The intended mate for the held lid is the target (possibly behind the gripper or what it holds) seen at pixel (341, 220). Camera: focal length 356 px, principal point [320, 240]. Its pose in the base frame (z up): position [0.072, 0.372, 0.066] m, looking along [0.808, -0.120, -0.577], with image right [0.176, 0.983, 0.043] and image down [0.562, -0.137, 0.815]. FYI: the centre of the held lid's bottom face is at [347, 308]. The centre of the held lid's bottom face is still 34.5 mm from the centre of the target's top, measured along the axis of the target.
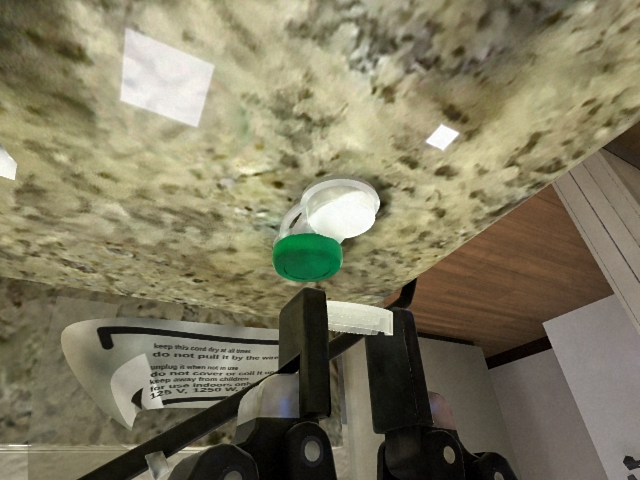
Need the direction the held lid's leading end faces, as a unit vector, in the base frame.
[-0.28, 0.22, -0.93]
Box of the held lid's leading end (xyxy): [303, 300, 392, 315]

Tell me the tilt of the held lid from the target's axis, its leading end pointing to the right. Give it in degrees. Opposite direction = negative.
12

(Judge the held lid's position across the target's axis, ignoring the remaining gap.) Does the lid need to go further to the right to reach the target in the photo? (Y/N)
Y

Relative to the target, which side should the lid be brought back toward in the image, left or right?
Right

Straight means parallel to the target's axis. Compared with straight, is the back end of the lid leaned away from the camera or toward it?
Away from the camera

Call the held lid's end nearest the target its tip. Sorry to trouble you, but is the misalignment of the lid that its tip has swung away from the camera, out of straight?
No

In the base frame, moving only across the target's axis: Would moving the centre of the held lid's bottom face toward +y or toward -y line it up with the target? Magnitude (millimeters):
+y, 1.2 mm
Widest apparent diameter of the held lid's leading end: 90 px
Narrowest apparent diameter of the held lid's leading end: 10 px

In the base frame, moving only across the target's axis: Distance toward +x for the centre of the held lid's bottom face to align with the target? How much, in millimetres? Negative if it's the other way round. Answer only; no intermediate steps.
-5.5
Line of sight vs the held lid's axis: 83°

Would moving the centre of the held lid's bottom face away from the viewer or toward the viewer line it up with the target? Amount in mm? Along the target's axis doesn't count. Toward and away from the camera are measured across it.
Toward, 5.5 mm

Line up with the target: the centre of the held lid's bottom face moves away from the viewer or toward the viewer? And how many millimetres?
Toward, 5.5 mm
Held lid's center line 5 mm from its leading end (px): [346, 322]

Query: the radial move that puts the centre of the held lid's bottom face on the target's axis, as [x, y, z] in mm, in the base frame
[-5.5, 1.2, 0.0]
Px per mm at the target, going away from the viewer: 1.6
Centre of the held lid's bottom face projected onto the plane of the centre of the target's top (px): [340, 229]
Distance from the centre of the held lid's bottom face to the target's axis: 5.6 mm
